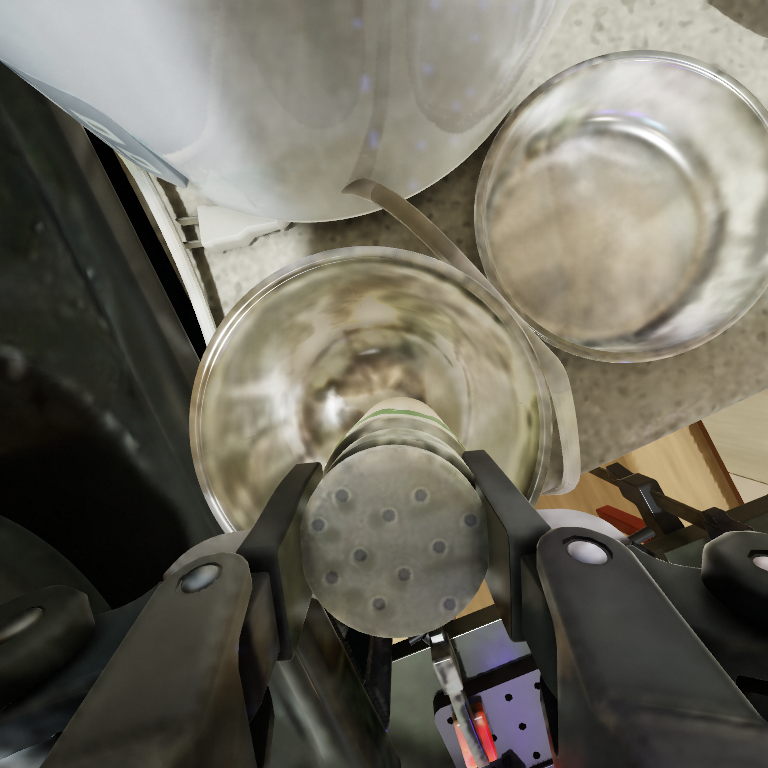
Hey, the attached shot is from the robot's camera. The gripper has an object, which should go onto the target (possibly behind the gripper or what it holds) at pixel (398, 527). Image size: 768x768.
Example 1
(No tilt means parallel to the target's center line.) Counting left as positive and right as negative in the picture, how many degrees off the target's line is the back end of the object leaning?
-3°
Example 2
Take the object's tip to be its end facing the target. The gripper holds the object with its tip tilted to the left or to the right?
The tip is tilted to the left.
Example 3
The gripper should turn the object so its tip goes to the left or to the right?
So the tip goes to the right.
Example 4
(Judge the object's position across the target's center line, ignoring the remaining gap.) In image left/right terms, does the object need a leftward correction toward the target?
No
